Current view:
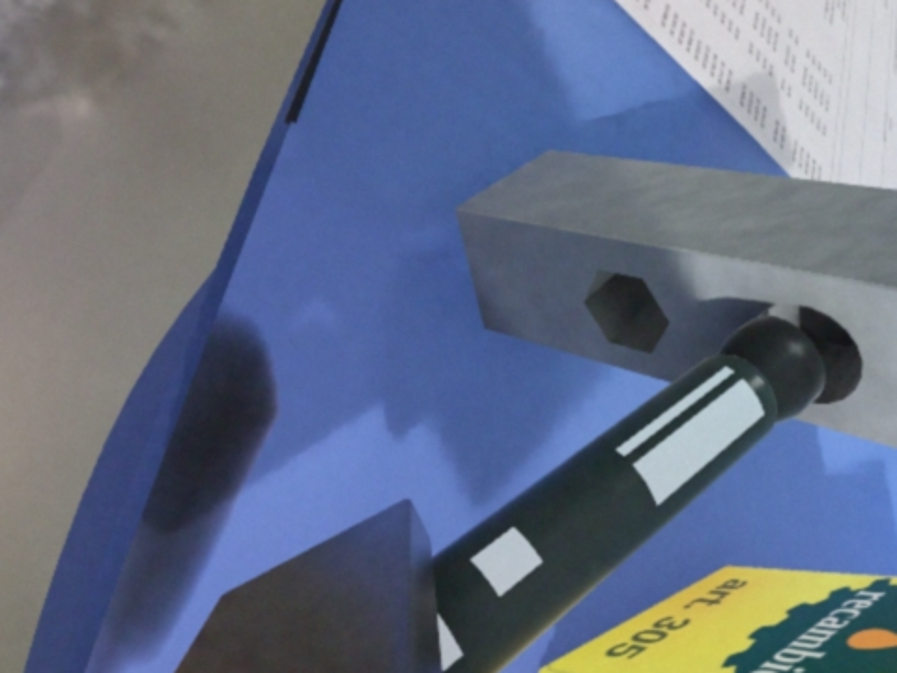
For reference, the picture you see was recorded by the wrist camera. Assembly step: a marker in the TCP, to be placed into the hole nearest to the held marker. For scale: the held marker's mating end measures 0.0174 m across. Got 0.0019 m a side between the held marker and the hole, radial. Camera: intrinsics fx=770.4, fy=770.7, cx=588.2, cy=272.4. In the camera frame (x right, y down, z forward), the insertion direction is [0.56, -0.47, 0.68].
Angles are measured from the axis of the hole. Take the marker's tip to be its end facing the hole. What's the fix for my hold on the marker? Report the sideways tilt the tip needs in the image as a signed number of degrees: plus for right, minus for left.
-11.4°

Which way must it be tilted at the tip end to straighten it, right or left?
left

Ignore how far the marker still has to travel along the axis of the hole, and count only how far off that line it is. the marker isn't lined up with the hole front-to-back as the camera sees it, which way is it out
forward, toward the camera

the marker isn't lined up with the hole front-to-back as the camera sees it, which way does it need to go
back, away from the camera

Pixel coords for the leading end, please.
[787, 355]

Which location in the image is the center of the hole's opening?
[802, 355]

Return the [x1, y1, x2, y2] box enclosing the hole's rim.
[748, 304, 862, 403]

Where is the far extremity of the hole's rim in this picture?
[778, 390]

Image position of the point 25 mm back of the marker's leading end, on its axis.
[698, 426]

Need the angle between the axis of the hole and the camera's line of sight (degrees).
41.0

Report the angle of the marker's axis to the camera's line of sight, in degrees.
45.9

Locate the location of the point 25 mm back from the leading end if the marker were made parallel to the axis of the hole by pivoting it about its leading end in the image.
[725, 443]

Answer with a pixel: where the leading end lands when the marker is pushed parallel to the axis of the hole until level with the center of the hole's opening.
[794, 344]
